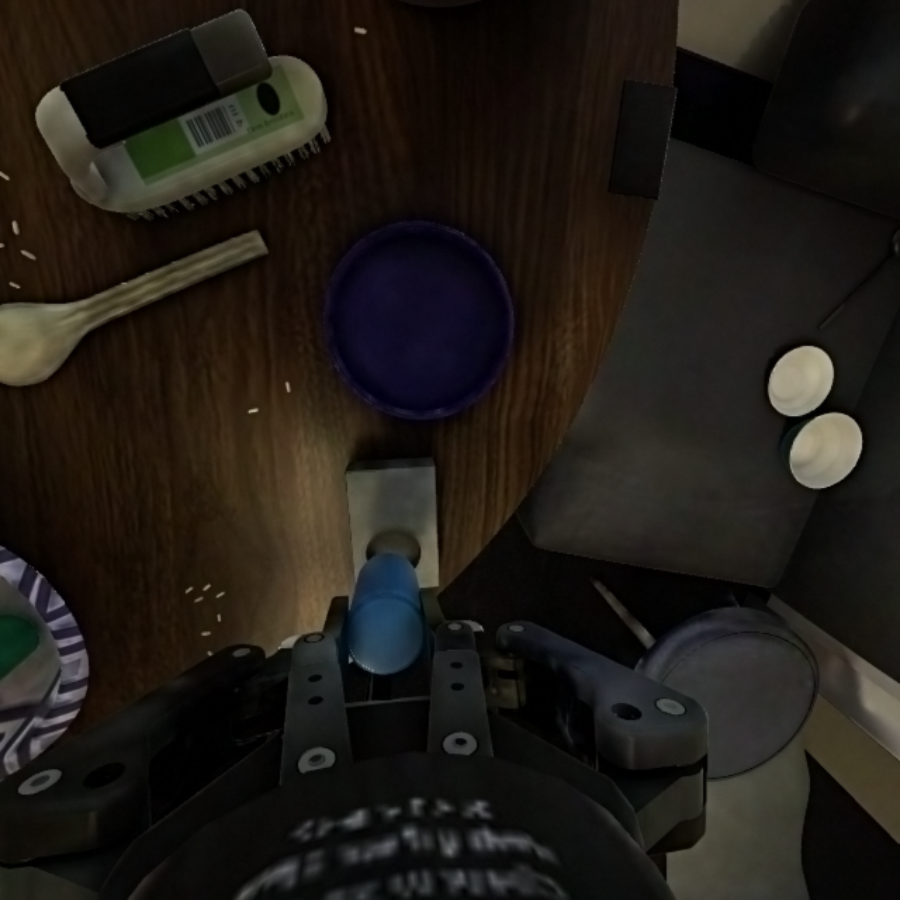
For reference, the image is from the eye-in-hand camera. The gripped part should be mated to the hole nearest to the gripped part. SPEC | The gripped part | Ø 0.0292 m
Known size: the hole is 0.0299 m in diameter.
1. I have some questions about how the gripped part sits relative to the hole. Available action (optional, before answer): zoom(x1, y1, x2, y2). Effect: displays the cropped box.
zoom(240, 470, 500, 730)
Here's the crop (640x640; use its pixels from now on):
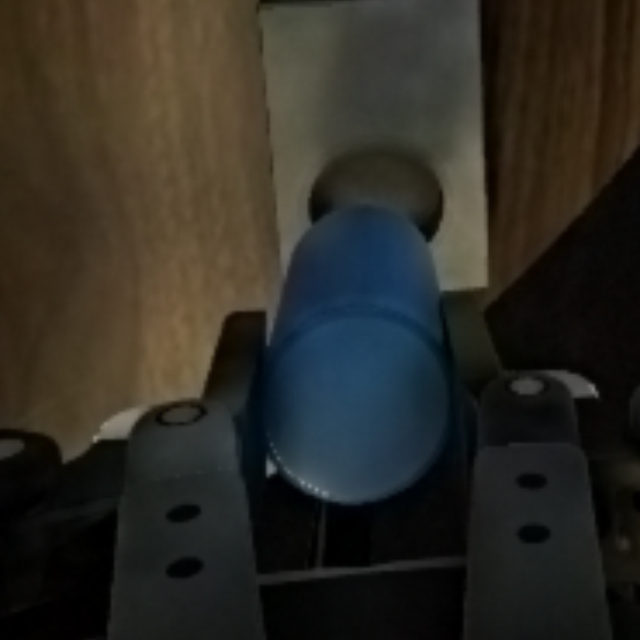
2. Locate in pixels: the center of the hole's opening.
(376, 206)
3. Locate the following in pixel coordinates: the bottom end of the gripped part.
(361, 276)
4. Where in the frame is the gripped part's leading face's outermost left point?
(287, 276)
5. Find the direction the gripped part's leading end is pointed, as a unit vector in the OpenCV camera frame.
[-0.13, -0.02, 0.99]
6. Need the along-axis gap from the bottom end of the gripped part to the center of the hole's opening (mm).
26 mm
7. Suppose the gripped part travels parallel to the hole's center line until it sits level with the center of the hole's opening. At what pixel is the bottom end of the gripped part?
(364, 216)
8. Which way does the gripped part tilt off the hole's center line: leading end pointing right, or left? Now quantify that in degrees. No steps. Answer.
0 degrees
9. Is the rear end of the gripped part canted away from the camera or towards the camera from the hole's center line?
Towards
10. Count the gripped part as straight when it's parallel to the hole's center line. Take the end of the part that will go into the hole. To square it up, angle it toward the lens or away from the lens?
Toward the lens
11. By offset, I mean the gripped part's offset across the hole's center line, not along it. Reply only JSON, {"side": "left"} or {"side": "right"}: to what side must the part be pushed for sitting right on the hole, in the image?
{"side": "right"}
